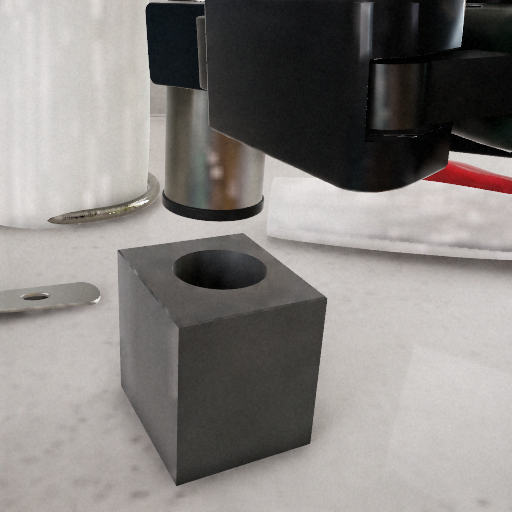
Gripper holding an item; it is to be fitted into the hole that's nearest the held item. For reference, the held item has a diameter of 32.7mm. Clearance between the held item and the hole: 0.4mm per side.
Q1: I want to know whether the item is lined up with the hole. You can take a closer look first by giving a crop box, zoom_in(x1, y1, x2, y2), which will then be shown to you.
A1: zoom_in(70, 50, 370, 350)
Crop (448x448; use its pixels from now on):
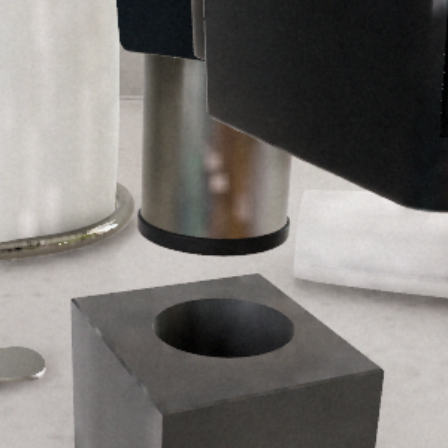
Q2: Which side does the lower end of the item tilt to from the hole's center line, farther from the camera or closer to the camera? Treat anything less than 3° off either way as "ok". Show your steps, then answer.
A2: If it were straight, the item would be seen about 71° from end-on
It's seen about 71° from end-on
Its top leans 71 - 71 = 0°
So: ok
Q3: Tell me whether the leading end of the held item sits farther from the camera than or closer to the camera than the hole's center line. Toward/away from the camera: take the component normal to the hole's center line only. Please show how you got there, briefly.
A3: Lower end at (213,230), hole at (224,326)
Gap along the axis ≈ 27.1 mm
Pushed straight in, it lands at (209,343)
Its miss has a component of 18.0 px closer to the camera
Scale that way ≈ 1.83 px/mm
Offset = 18.0 / 1.83 = 9.8 mm
So: closer
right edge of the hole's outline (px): (294,328)
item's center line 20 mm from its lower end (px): (218,139)
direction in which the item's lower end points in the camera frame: [-0.07, 0.92, 0.39]
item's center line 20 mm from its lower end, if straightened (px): (216,139)
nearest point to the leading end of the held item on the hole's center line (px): (228,217)
